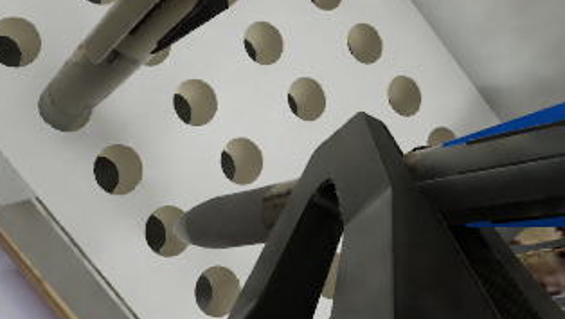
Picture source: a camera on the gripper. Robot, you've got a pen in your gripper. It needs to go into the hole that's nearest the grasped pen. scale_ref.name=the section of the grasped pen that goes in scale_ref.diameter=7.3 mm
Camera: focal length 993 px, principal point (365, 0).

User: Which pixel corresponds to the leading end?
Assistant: (177, 229)
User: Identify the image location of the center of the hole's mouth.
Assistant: (169, 231)
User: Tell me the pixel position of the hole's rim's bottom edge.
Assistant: (172, 257)
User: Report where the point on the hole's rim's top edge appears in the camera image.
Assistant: (165, 205)
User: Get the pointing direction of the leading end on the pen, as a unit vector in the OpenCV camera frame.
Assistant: [-0.56, 0.25, 0.79]
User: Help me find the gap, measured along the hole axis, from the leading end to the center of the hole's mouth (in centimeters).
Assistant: 1.03 cm
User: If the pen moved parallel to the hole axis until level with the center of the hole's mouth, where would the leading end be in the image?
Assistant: (160, 233)
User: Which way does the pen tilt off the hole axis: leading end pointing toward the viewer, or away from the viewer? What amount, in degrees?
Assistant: toward, 1°
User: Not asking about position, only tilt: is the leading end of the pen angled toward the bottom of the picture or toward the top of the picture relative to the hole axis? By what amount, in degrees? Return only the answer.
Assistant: up, 1°
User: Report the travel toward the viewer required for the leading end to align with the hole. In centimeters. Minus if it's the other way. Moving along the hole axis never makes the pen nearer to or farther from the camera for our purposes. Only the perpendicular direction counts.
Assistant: -0.20
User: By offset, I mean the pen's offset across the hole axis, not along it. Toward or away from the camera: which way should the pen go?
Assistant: Away from the camera
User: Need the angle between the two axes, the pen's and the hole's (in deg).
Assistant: 1°
